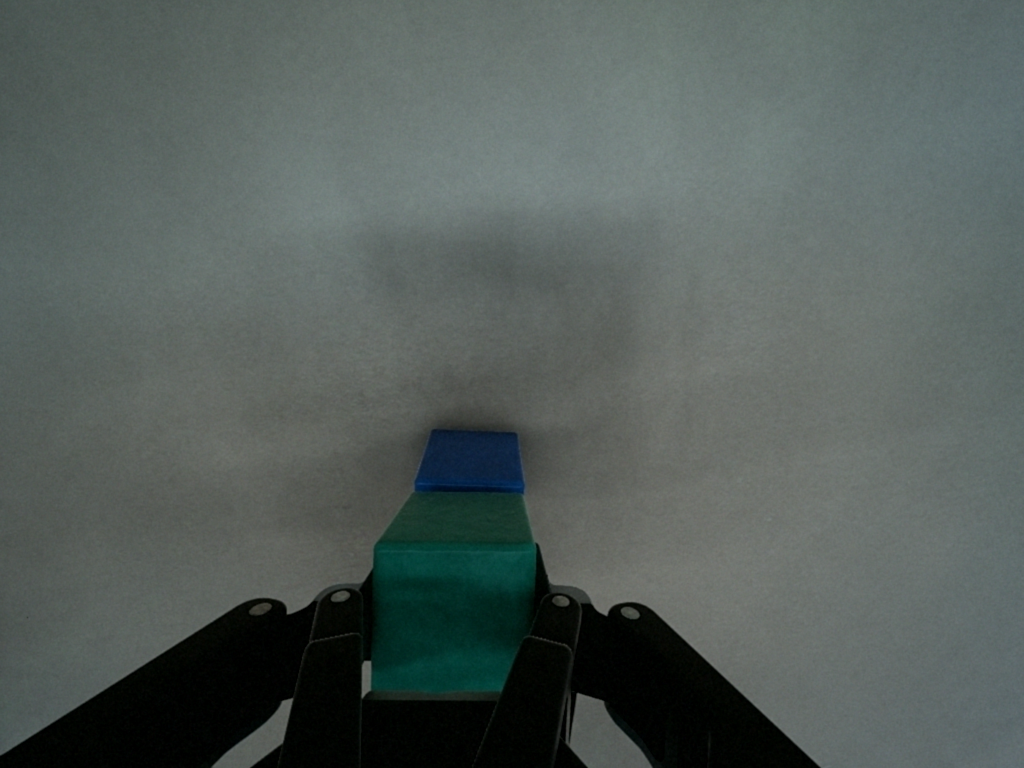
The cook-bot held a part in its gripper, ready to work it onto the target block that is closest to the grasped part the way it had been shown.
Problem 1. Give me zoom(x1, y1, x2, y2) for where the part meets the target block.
zoom(280, 410, 590, 720)
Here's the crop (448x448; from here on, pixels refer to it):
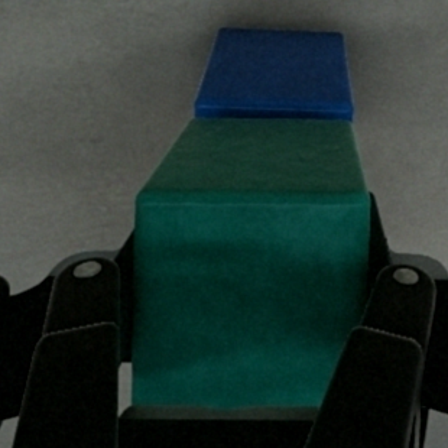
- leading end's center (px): (269, 197)
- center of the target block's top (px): (272, 167)
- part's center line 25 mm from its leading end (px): (261, 243)
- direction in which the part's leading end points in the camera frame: [-0.05, -0.03, 1.00]
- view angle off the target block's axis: 42°
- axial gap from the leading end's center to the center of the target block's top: 12.4 mm
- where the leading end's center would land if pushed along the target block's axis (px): (271, 168)
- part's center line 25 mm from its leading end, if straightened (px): (263, 272)
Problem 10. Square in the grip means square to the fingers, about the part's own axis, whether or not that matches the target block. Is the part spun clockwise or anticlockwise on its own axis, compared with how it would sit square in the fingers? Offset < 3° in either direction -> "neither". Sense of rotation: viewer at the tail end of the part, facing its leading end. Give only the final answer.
neither
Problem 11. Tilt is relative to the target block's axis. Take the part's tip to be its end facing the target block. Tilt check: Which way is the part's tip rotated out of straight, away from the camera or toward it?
The tip is rotated 20° away from the camera.
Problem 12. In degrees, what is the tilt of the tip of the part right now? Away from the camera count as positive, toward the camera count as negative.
+20°
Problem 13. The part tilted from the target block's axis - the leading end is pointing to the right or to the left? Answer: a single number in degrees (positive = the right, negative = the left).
2
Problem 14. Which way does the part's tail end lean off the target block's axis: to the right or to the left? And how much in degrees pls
2° left
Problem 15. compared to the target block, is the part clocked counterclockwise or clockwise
counterclockwise
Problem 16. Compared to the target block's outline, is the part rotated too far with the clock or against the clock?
against
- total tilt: 20°
